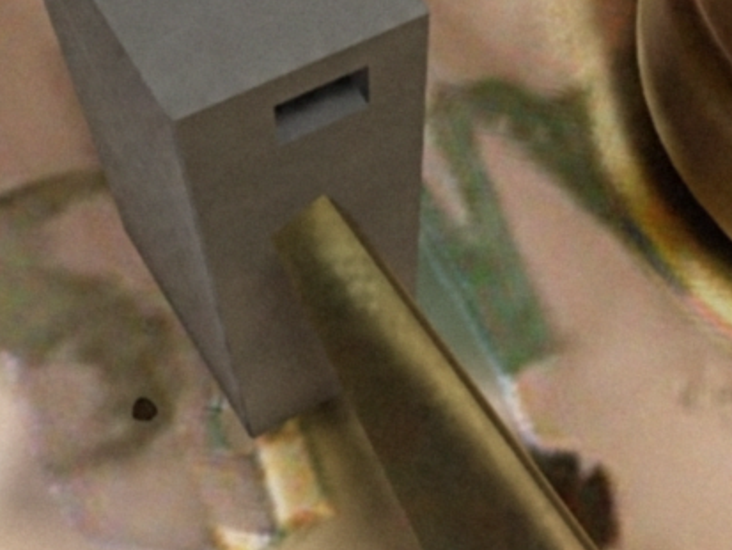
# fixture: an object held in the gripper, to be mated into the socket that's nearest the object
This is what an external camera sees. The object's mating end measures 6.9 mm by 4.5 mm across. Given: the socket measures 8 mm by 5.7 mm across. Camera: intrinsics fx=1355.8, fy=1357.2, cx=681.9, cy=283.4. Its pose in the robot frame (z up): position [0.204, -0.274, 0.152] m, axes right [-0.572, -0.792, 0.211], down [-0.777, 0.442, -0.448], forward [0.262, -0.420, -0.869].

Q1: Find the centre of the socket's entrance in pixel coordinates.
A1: (323, 106)
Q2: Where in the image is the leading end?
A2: (308, 221)
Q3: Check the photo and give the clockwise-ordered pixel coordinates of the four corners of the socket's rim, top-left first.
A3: (273, 106), (368, 65), (369, 105), (278, 146)
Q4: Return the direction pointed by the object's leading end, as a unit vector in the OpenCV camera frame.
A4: [-0.55, -0.79, 0.26]
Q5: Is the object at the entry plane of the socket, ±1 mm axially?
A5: no
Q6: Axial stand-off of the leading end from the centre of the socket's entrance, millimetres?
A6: 11.4 mm
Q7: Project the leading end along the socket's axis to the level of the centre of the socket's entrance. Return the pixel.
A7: (229, 99)
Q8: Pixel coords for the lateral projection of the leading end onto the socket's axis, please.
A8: (399, 218)
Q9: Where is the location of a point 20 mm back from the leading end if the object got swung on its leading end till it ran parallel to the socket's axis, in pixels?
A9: (461, 455)
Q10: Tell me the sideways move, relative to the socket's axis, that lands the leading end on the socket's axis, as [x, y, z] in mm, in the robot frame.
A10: [0.0, -7.3, -5.9]
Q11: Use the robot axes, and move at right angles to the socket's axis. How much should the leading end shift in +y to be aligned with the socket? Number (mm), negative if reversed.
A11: -7.3
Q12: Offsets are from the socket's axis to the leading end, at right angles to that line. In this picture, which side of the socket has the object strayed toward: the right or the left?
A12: It has strayed toward the left.
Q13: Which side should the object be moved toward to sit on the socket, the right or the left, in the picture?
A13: right
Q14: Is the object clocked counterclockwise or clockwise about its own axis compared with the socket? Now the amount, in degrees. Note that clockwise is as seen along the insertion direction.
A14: counterclockwise, 24°
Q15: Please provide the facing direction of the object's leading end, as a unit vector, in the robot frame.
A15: [1.00, -0.02, 0.02]
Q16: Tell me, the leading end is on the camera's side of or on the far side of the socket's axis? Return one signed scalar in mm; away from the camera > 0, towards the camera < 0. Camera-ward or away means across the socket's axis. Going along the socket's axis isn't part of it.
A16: -7.6
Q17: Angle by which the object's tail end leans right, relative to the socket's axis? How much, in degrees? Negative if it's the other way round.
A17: -2
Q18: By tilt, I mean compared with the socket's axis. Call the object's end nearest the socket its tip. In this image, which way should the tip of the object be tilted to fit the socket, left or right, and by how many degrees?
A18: Left, 2 degrees
